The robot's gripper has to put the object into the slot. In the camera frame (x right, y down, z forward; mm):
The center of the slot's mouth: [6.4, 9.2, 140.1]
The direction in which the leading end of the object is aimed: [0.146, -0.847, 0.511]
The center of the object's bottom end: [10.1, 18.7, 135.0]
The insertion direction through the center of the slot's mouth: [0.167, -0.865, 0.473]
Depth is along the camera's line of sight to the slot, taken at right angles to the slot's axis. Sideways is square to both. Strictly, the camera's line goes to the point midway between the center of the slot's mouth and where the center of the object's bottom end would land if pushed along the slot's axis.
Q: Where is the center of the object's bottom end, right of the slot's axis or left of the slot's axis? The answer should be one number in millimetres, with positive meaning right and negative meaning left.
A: +5.5

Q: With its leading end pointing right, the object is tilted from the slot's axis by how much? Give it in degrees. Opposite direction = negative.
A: -1.2

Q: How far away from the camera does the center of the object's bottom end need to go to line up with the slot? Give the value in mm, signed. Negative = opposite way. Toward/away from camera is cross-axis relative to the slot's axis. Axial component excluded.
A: 0.0

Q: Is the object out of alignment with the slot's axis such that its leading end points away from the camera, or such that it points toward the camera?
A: Away
